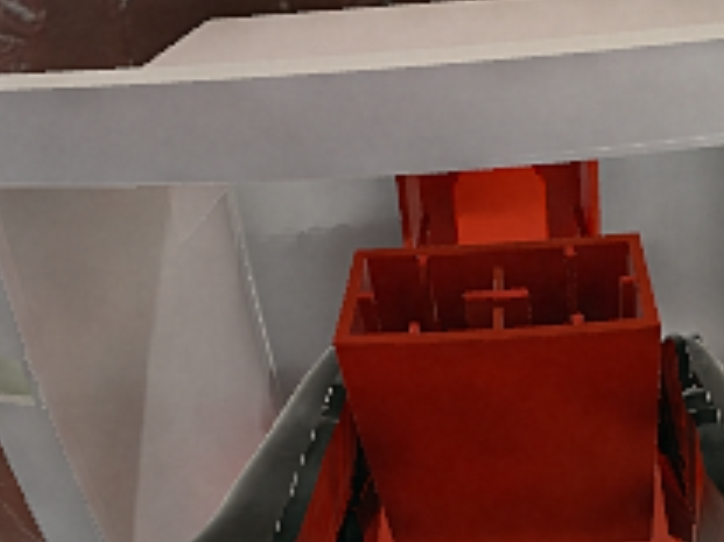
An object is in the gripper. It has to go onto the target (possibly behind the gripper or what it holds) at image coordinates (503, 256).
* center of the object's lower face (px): (509, 364)
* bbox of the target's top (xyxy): [387, 107, 606, 381]
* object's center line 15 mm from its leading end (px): (511, 456)
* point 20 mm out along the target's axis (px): (506, 320)
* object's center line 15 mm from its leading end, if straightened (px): (513, 440)
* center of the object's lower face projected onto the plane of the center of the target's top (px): (504, 241)
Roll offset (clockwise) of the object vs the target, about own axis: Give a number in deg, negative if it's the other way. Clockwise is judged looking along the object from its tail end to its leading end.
-1
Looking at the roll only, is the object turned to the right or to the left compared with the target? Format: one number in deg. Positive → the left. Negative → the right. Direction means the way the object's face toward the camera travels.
+1
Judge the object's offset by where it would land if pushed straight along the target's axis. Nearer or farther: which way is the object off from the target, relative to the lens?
Nearer
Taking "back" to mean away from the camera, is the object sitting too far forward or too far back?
too far forward
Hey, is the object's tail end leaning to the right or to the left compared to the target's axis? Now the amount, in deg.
left, 1°
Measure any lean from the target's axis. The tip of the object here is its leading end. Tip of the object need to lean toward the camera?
No
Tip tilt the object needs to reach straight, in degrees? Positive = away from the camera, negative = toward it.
+10°
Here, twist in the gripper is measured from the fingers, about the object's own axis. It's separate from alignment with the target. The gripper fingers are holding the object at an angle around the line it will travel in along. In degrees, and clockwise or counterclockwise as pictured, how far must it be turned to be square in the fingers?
2 degrees, clockwise
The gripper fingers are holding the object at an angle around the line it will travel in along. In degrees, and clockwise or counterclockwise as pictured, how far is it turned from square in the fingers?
2 degrees, counterclockwise
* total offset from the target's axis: 2.7 mm
